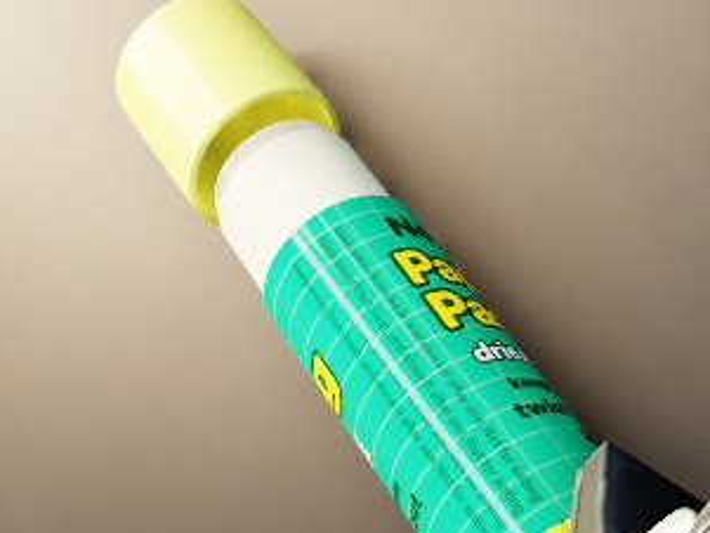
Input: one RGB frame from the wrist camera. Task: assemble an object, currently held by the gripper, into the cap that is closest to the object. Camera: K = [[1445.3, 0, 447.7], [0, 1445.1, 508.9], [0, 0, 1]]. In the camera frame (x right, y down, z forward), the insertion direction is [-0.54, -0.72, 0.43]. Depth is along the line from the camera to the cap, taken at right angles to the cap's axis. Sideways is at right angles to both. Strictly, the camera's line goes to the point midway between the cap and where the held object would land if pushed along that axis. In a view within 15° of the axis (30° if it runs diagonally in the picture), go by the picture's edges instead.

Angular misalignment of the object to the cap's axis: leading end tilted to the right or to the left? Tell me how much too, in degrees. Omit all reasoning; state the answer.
right, 2 deg

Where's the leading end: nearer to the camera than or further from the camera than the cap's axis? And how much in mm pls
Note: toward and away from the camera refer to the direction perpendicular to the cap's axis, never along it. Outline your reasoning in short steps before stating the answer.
Leading end at [276, 177], cap at [266, 161]
Gap along the axis ≈ 2.5 mm
Pushed straight in, it lands at [269, 168]
Its miss has a component of 7.2 px further from the camera
Scale that way ≈ 3.81 px/mm
Offset = 7.2 / 3.81 = 1.9 mm
Answer: further, 1.9 mm

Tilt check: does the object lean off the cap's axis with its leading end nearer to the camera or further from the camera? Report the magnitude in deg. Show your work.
Leading end at [276, 177]
50 mm back along its center line: [417, 368]
If it were straight, that would be at [429, 368]
The difference has a component of 7.5 px nearer to the camera
At about 3.19 px/mm, that's 7.5 / 3.19 = 2.4 mm
Its rear end leans asin(2.4 / 50) = 3° that way, so its leading end points further from the camera
Answer: further, 3 deg

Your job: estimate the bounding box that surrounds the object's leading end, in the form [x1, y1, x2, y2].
[212, 117, 338, 233]

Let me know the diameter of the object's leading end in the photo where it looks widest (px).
141 px

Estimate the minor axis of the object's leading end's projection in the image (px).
98 px

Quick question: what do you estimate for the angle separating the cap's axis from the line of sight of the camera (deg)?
49 deg

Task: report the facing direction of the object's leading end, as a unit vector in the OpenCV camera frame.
[-0.51, -0.72, 0.47]
